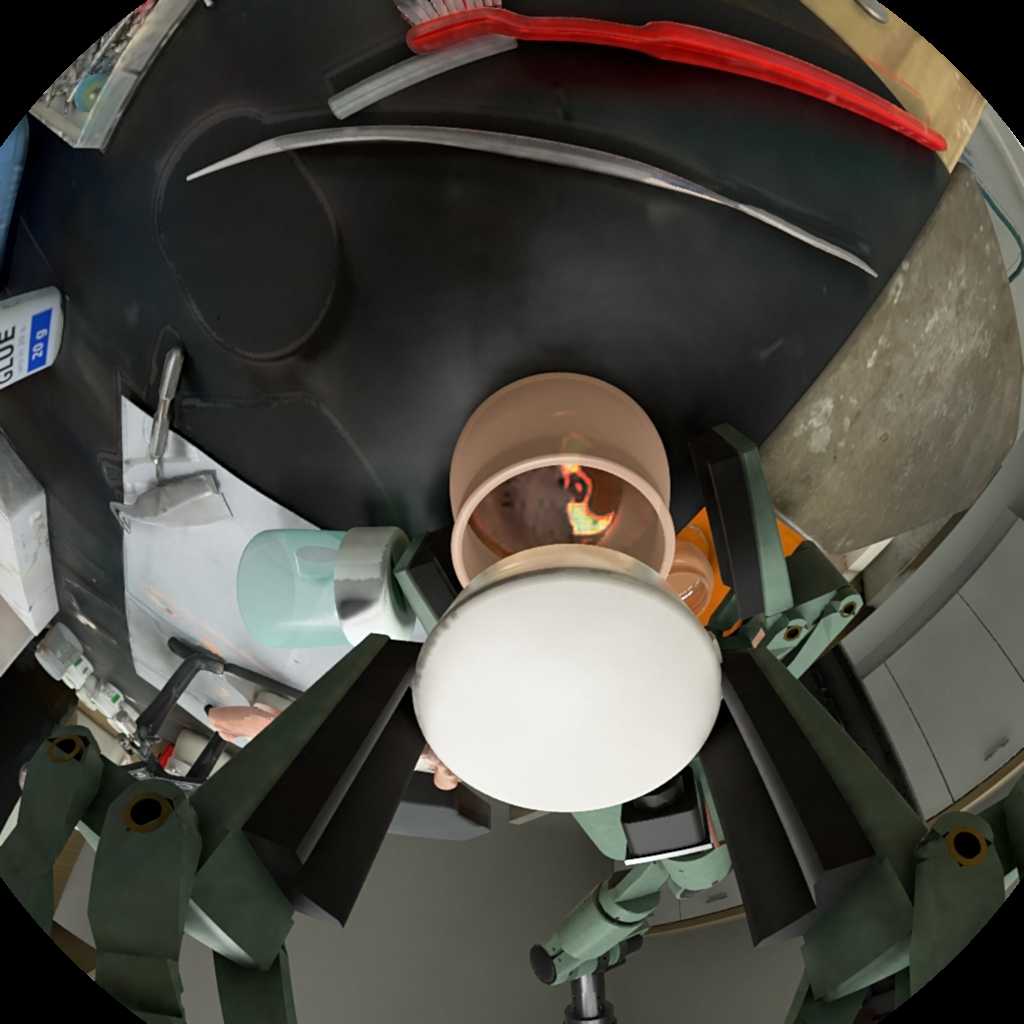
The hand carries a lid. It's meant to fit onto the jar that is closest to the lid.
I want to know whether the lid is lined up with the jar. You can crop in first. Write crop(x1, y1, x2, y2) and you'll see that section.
crop(280, 300, 850, 870)
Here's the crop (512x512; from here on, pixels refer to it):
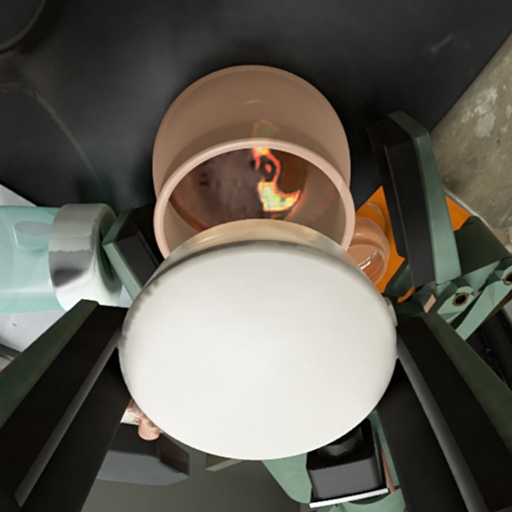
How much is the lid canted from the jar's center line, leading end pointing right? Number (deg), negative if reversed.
1
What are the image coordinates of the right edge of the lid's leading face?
(372, 321)
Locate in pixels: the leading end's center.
(258, 329)
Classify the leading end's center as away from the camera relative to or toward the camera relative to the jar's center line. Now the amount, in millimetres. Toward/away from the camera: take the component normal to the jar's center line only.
away, 17 mm
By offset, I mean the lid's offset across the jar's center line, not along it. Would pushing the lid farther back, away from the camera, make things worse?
Yes
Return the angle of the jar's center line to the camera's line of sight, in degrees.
37°
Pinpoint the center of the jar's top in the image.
(255, 233)
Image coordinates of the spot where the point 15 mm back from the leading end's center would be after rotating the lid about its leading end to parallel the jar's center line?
(259, 382)
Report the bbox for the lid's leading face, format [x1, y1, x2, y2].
[143, 218, 372, 411]
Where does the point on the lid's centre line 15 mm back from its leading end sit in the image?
(257, 368)
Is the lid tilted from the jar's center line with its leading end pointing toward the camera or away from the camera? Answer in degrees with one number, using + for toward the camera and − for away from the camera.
-18
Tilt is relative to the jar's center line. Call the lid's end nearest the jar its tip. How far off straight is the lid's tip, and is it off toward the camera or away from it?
18°, away from the camera
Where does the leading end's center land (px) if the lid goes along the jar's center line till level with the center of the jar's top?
(256, 284)
